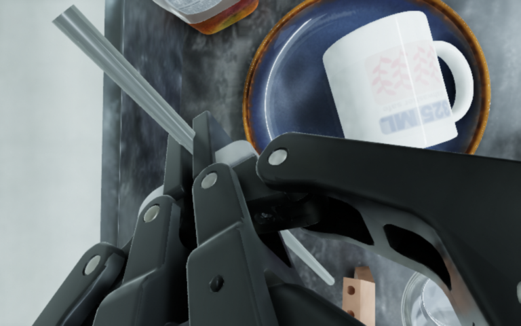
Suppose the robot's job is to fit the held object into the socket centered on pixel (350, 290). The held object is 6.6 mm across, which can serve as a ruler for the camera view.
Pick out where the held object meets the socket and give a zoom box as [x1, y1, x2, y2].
[280, 226, 380, 326]
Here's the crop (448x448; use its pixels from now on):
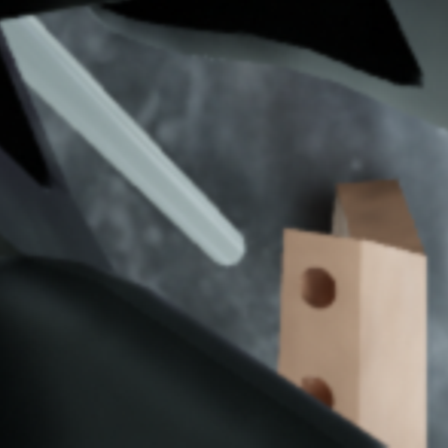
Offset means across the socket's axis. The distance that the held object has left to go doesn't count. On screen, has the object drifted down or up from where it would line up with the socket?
Up
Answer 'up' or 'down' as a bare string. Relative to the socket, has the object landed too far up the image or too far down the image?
up
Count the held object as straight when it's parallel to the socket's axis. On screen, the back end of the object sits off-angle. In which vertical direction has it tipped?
Up
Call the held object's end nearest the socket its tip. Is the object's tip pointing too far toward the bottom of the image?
Yes
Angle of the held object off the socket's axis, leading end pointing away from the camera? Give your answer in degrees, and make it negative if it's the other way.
8
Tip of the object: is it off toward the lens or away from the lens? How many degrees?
Away from the lens, 8°
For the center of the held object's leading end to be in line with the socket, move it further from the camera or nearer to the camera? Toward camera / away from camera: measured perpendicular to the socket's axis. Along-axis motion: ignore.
Nearer
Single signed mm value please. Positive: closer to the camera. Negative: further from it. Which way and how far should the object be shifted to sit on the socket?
6.0
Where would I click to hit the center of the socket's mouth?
(317, 287)
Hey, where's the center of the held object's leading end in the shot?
(226, 245)
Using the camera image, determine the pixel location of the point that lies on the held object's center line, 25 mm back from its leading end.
(183, 203)
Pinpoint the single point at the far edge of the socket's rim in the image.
(298, 284)
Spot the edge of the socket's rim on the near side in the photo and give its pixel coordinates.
(336, 291)
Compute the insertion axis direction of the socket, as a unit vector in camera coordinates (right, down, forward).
[0.62, 0.39, 0.68]
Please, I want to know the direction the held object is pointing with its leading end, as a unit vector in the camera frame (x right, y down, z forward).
[0.46, 0.58, 0.68]
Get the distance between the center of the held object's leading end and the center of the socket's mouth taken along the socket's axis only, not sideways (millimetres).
27.2
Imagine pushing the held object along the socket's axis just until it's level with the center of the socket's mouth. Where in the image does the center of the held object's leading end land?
(288, 259)
